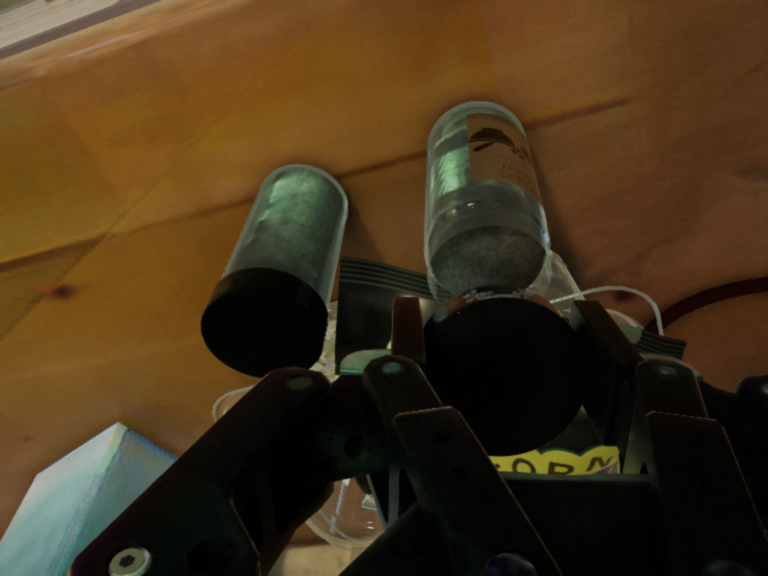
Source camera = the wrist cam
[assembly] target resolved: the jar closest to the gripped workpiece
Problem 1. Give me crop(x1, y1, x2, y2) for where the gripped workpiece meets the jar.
crop(330, 130, 700, 500)
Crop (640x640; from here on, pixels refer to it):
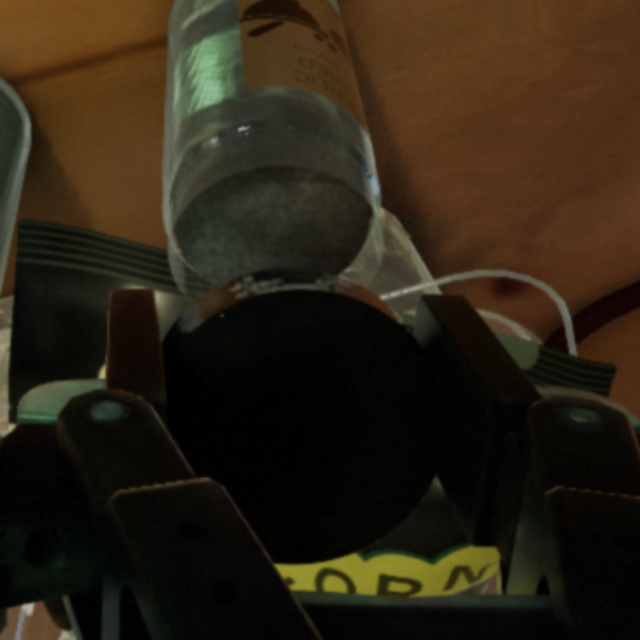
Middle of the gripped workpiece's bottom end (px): (285, 400)
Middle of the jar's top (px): (271, 226)
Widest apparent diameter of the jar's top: 195 px
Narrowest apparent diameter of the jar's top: 152 px
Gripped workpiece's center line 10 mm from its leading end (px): (293, 426)
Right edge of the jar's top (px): (371, 216)
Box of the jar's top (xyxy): [176, 145, 370, 298]
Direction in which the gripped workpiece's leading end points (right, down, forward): [0.05, -0.27, 0.96]
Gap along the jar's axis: 4.39 cm
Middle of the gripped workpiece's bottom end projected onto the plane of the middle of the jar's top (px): (269, 232)
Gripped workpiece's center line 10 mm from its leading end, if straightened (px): (290, 448)
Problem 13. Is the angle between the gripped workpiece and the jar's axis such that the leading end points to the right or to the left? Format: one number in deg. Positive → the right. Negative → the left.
-5
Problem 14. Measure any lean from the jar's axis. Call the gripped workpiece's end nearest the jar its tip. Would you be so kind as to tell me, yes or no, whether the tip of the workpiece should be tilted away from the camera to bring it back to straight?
No
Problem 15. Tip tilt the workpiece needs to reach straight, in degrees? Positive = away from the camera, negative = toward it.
-24°
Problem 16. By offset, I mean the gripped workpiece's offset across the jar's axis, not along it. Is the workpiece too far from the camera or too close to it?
Too far from the camera, by 1.6 mm.
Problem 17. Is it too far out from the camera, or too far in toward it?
Too far out from the camera, 1.6 mm.
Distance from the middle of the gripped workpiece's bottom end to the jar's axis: 0.16 cm
